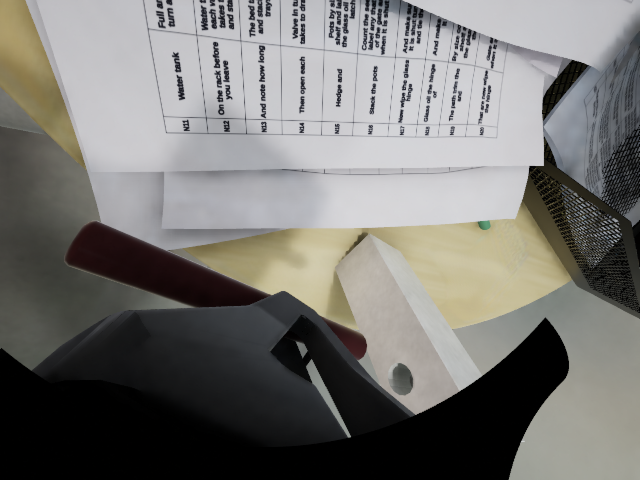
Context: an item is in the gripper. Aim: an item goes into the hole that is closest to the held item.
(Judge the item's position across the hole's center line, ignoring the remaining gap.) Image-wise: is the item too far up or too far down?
Too far up
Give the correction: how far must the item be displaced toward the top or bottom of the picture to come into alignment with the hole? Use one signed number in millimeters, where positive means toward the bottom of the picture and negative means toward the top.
+9.5 mm
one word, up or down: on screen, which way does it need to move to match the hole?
down
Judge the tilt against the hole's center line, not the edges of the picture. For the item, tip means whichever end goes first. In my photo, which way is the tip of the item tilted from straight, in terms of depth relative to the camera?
Away from the camera
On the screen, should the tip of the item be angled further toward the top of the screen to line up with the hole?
Yes
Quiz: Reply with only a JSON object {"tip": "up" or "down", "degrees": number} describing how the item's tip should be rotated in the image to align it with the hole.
{"tip": "up", "degrees": 5}
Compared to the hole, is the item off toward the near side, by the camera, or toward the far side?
Toward the near side, 3.1 mm.
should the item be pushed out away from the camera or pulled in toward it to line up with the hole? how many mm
pushed out away from the camera, 3.1 mm
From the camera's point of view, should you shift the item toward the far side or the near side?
The far side
